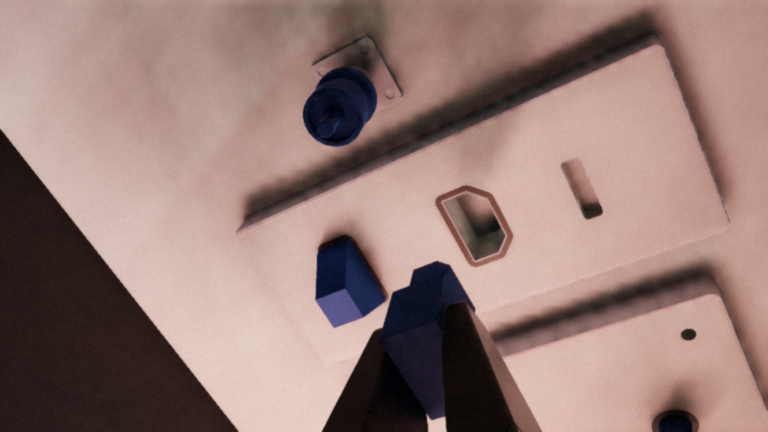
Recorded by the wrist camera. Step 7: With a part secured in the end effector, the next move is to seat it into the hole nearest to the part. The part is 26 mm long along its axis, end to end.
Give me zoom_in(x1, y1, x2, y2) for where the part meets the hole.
zoom_in(290, 110, 610, 430)
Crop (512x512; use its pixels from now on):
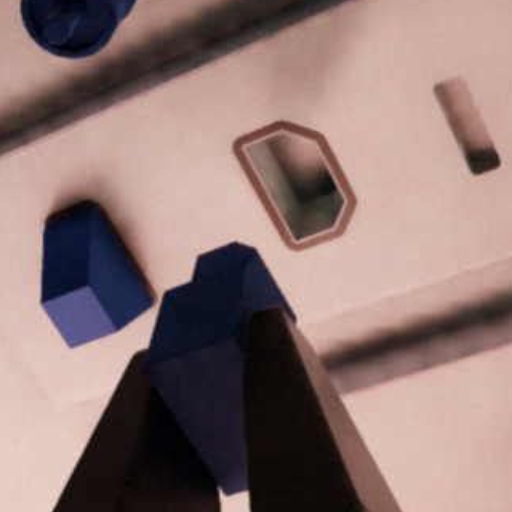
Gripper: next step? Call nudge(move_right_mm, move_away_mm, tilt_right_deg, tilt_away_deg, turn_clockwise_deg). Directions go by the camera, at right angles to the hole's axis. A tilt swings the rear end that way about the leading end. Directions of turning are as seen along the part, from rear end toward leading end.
nudge(5.1, -2.9, 0, -1, 0)
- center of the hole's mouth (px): [299, 184]
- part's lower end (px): [250, 292]
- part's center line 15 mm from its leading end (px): [239, 361]
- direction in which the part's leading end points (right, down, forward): [0.18, -0.48, 0.86]
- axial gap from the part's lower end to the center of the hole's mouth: 27.5 mm
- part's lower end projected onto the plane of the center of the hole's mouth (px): [265, 196]
